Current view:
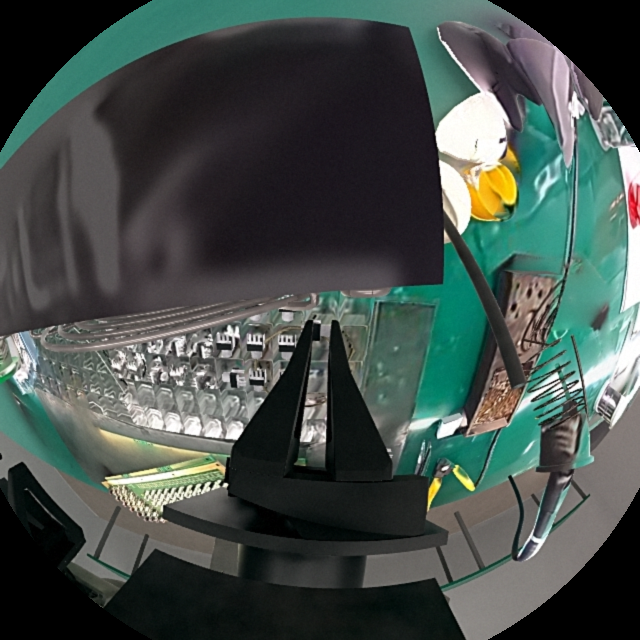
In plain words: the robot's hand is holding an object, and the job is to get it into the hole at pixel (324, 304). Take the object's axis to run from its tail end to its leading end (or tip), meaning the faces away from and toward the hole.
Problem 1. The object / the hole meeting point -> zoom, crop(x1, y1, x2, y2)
crop(260, 260, 380, 380)
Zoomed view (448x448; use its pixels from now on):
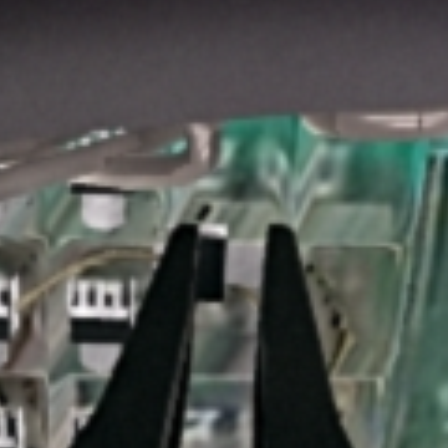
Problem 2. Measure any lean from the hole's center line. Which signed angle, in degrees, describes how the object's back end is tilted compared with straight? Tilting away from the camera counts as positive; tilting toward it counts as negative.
-10°
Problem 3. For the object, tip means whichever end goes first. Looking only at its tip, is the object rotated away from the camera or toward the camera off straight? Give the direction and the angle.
Away from the camera, 10°
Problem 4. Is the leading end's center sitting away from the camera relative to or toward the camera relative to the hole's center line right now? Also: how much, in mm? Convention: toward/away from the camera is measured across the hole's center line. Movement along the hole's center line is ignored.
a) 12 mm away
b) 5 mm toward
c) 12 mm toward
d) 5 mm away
a
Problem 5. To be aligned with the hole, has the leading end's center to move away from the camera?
no
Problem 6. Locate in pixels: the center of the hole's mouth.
(239, 164)
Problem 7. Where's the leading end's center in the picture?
(211, 255)
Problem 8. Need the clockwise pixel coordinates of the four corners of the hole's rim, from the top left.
(184, 85), (305, 93), (291, 238), (175, 233)
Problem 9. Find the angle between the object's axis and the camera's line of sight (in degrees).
12°
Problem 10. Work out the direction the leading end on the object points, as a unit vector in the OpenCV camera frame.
[0.02, -0.17, 0.98]
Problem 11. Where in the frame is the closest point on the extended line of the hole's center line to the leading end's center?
(241, 171)
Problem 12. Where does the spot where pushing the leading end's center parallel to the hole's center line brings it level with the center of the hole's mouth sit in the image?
(209, 247)
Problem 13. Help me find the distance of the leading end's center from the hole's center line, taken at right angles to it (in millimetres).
14 mm
